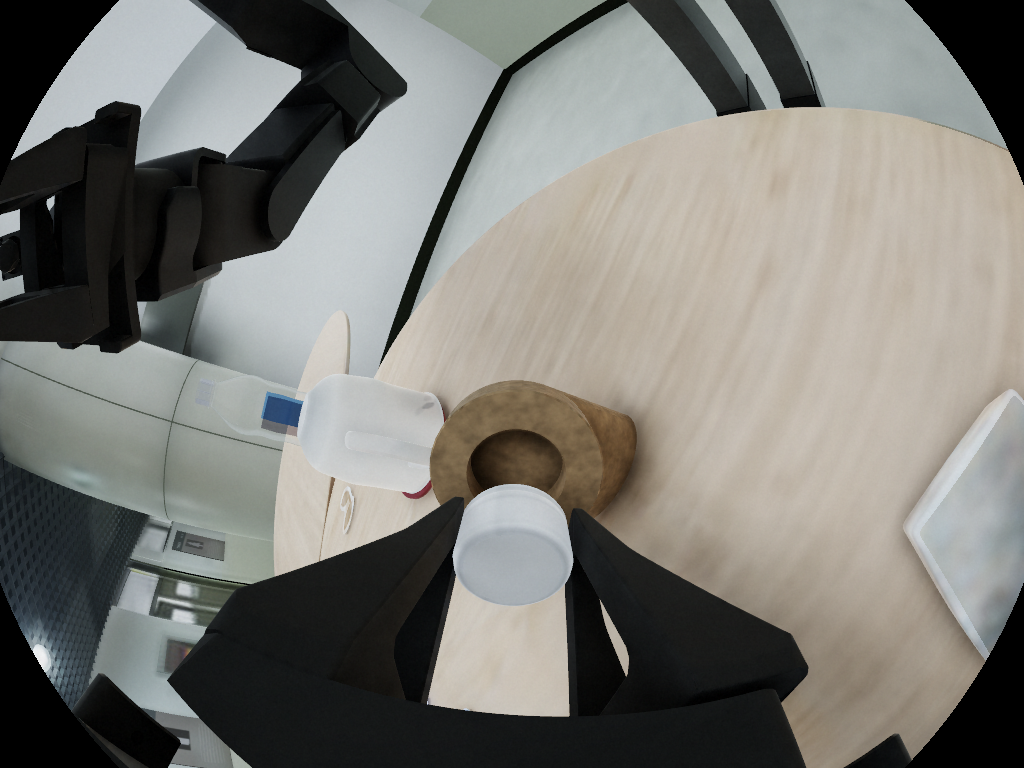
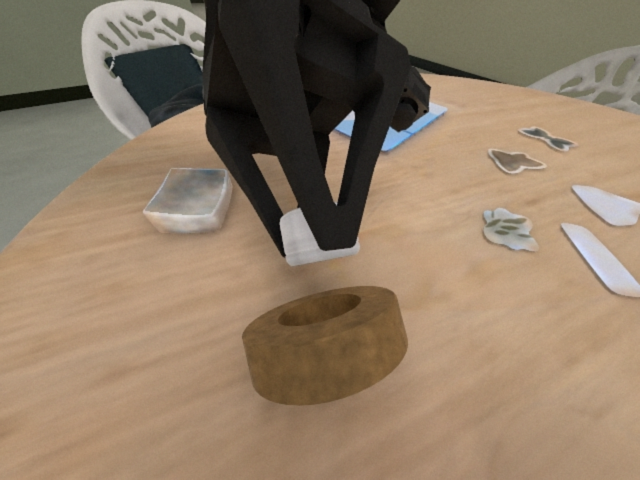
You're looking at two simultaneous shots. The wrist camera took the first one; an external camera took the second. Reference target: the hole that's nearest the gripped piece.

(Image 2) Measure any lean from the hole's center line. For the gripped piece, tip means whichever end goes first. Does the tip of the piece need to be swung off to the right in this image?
Yes.
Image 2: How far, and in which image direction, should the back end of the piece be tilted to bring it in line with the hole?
3.2° to the left
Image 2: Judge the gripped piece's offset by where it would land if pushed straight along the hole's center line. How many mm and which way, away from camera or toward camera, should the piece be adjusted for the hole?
4.4 mm toward the camera.
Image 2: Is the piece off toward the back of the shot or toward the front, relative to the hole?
Toward the back
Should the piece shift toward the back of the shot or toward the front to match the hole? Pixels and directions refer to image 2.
Toward the front
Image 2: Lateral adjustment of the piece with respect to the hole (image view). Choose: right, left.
Left
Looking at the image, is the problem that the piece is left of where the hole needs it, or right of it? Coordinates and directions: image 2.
It's right of it.
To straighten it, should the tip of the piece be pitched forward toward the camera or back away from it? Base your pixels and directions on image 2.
The tip should be pitched back away from the camera.
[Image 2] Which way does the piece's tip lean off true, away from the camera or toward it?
Toward
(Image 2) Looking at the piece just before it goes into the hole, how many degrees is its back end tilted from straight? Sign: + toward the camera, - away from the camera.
-2.5°
